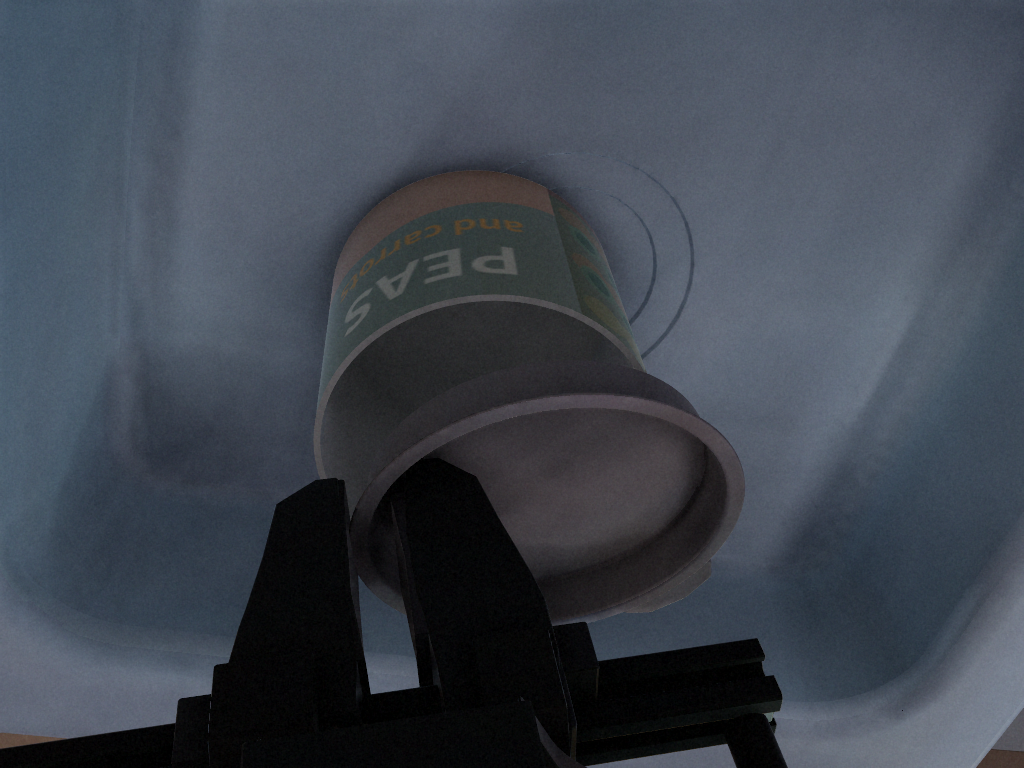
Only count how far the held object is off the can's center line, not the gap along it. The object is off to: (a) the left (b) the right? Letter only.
b
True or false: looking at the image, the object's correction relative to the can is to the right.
False
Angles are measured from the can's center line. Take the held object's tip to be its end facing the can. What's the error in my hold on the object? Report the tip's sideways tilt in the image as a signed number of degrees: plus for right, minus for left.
-3°
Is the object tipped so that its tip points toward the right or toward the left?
Its tip points toward the left.
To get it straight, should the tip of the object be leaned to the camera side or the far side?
Lean it 14° to the far side.
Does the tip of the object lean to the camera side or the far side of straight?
It leans to the camera side, by 14°.
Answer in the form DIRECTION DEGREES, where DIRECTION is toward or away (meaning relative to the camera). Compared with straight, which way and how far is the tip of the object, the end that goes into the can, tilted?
toward 14
